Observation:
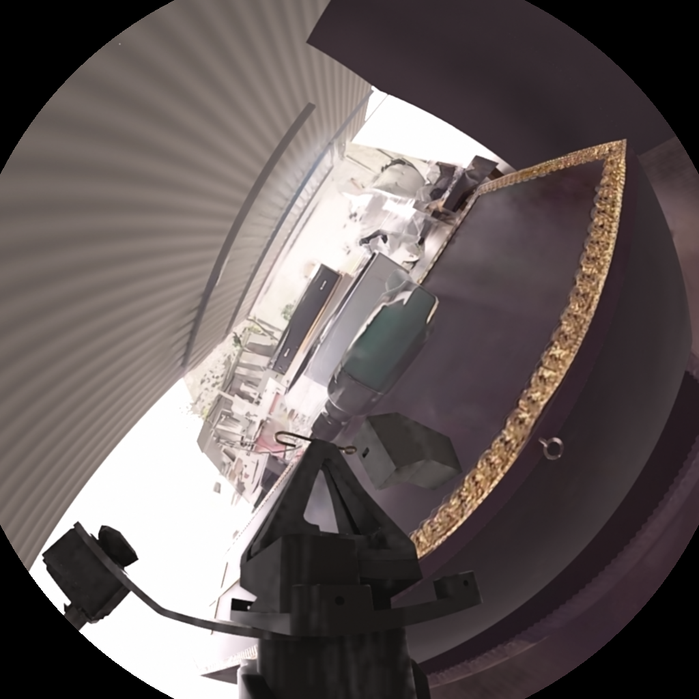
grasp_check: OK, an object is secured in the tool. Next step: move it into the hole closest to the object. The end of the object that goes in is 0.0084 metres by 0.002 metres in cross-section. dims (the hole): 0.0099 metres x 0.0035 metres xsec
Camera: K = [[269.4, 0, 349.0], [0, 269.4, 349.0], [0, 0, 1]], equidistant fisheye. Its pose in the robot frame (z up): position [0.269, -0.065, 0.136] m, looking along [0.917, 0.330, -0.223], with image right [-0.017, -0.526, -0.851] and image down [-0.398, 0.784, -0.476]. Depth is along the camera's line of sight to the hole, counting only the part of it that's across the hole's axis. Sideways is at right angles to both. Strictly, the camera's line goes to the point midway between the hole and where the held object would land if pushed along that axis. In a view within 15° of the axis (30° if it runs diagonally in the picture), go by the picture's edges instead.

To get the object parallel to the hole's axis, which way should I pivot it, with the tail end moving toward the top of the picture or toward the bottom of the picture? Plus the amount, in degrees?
Down, 21°
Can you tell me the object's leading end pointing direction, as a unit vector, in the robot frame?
[0.15, -0.09, -0.98]
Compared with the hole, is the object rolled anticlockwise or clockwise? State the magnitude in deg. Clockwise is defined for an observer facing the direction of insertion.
Hard to tell from this view: somewhere between 23° clockwise and 10° anticlockwise. I'd look again from closer, or from another side.
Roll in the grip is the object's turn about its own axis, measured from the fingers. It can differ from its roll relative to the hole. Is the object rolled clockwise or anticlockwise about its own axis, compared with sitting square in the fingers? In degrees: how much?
Can't tell exactly from this view: somewhere between 20° clockwise and 13° anticlockwise. I'd look again from closer, or from another side.
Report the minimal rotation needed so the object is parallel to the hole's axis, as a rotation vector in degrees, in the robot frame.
[-11, -18, 0]
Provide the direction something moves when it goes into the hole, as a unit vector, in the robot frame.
[0.44, -0.26, -0.86]
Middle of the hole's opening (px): (365, 452)
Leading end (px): (356, 451)
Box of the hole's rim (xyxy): [362, 447, 369, 458]
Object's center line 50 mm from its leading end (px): (276, 431)
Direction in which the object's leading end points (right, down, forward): [0.88, 0.34, 0.33]
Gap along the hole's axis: 6.6 mm
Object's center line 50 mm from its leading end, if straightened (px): (276, 464)
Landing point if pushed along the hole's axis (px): (365, 449)
